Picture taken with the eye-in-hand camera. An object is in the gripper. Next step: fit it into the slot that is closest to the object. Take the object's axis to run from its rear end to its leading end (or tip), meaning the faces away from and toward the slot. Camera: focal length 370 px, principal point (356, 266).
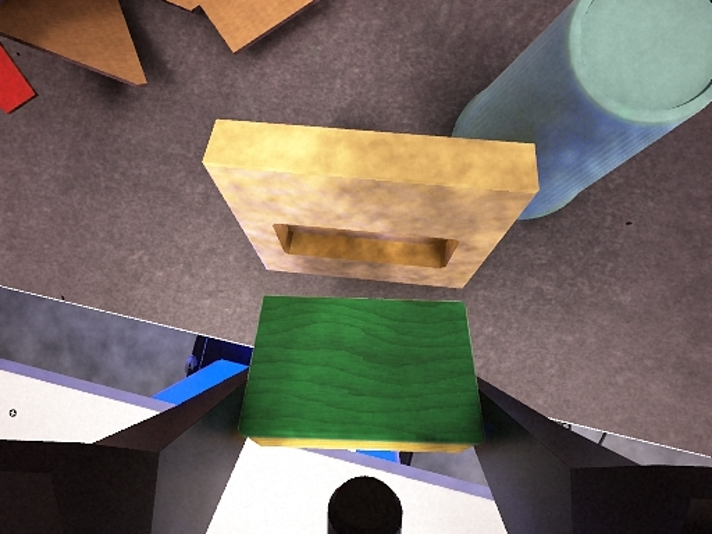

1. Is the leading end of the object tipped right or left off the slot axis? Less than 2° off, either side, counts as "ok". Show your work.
Leading end at (363, 312)
30 mm back along its center line: (361, 392)
If it were straight, that would be at (354, 394)
The difference has a component of 6.2 px right
At about 2.9 px/mm, that's 6.2 / 2.9 = 2.1 mm
Its rear end leans asin(2.1 / 30) = 4° that way, so its leading end points left
Final answer: left
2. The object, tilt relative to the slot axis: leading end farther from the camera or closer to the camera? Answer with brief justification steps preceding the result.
If it were straight, the object would be seen about 74° from end-on
It's seen about 64° from end-on
Its rear end leans 74 - 64 = 10° closer to the camera, so its leading end points farther from the camera
Final answer: farther
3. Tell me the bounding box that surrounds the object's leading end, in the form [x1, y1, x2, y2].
[262, 292, 466, 329]
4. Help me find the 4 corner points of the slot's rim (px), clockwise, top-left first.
(271, 222), (460, 240), (444, 268), (284, 253)
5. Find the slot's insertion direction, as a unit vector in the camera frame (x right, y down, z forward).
[0.10, -0.92, 0.38]
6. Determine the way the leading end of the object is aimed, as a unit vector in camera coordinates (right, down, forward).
[0.03, -0.84, 0.54]
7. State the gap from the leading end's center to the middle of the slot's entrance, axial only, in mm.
29.6
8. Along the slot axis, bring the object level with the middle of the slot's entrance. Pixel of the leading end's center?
(369, 243)
